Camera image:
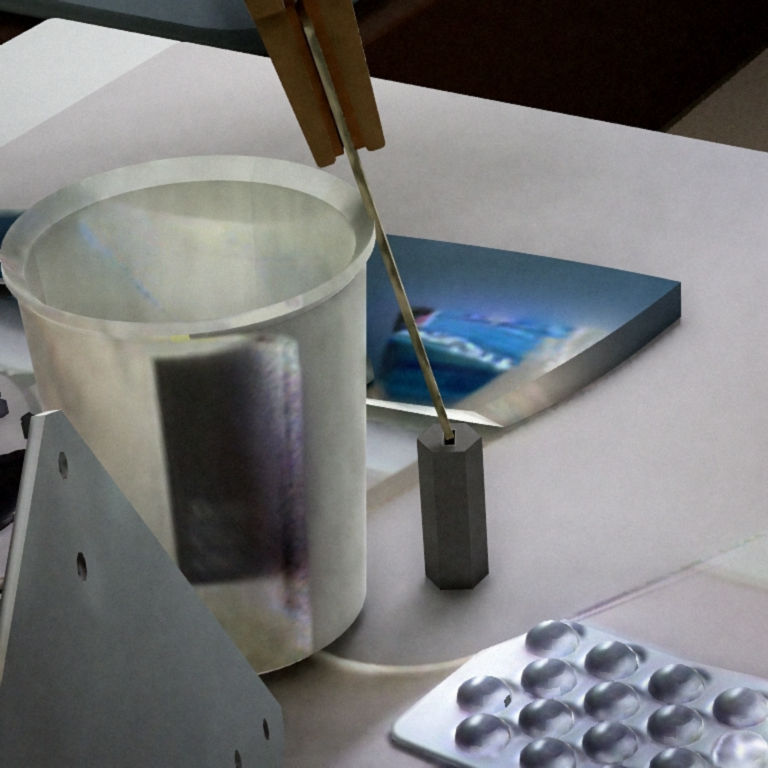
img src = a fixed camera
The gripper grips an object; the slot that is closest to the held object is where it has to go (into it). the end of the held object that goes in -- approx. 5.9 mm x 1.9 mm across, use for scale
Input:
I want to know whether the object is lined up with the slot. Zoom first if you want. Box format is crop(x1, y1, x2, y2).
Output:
crop(350, 300, 530, 480)
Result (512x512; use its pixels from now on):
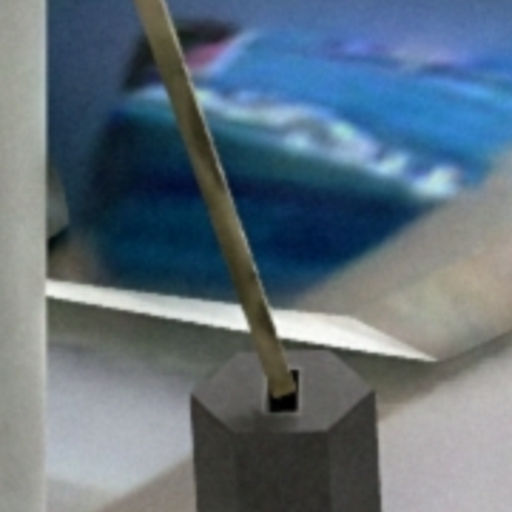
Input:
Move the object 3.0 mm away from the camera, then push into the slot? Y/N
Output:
No. Swing the object's top 14 degrees right and 3 degrees toward the camera, pivoting on its lower end. Turn it 9 degrees clockwise, as seen from its top. Then make that move, and slide it straight in.
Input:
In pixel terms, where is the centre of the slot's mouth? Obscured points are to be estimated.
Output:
(282, 391)
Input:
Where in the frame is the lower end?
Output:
(284, 392)
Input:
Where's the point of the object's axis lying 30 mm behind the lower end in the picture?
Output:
(174, 72)
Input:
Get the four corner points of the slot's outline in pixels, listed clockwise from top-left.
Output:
(267, 370), (299, 369), (297, 411), (265, 412)
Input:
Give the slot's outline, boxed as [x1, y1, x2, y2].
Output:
[265, 369, 299, 412]
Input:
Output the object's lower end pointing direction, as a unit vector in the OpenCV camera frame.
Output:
[0.30, 0.86, 0.42]
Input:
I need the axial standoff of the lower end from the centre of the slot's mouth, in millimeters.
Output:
1.7 mm
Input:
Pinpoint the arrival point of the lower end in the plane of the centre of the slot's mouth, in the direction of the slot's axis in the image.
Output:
(285, 409)
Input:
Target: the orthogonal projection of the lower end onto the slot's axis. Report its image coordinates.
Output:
(281, 373)
